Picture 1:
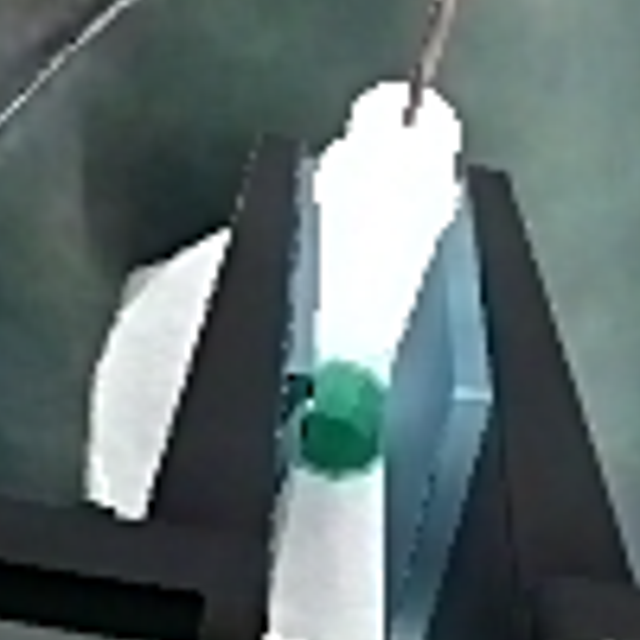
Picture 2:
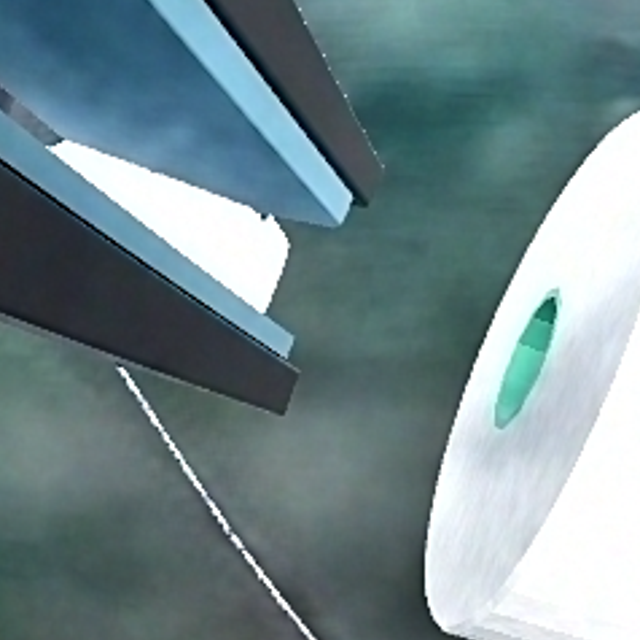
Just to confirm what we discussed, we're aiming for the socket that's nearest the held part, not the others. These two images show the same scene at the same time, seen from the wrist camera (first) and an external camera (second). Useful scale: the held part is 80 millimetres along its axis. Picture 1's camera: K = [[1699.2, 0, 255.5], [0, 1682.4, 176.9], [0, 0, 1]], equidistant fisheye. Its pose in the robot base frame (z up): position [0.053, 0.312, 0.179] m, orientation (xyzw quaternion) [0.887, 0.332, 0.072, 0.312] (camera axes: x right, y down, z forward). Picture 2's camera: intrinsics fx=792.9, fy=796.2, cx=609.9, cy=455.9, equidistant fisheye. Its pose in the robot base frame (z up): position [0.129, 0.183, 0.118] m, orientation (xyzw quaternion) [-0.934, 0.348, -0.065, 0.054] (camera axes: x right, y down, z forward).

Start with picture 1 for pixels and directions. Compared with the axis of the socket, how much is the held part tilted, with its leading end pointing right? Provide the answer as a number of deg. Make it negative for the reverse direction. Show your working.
Leading end at (347, 317)
50 mm back along its center line: (438, 14)
If it were straight, that would be at (445, 22)
The difference has a component of 8.7 px left
At about 12.63 px/mm, that's 8.7 / 12.63 = 0.7 mm
Its tail end leans asin(0.7 / 50) = 1° that way, so its leading end points right
=> 1
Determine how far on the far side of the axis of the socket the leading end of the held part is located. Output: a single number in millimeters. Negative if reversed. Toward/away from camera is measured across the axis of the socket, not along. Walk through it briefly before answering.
Picture 1: leading end at (347, 317), socket at (337, 418)
Picture 2: leading end at (271, 282), socket at (526, 357)
Let g be the gap along the axis, d the offset away from picture 1's camera, and s the offset to the right in picture 1
s ≈ -2.7 mm
In picture 1 it looks 10.3 mm out along the axis: 0.44 g + 0.9 d + 0.01 s = 10.3
In picture 2 it looks 25.8 mm out along the axis: 0.98 g + 0.22 d + 0.01 s = 25.8
Solving: g = 26.7 mm, d = -1.6 mm
=> -1.6
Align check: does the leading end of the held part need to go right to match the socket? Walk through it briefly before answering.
Leading end at (347, 317), socket at (337, 418)
Gap along the axis ≈ 26.9 mm
Pushed straight in, it lands at (311, 423)
Its miss has a component of 22.9 px left
Scale that way ≈ 8.51 px/mm
Offset = 22.9 / 8.51 = 2.7 mm
=> yes
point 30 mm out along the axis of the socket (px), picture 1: (382, 298)
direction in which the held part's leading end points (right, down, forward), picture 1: [-0.10, 0.55, 0.83]
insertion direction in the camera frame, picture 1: [-0.11, 0.54, 0.84]
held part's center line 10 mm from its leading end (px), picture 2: (180, 248)
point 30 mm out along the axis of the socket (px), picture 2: (256, 247)
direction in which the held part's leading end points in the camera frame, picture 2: [0.88, 0.33, 0.35]
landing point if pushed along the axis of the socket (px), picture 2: (520, 382)
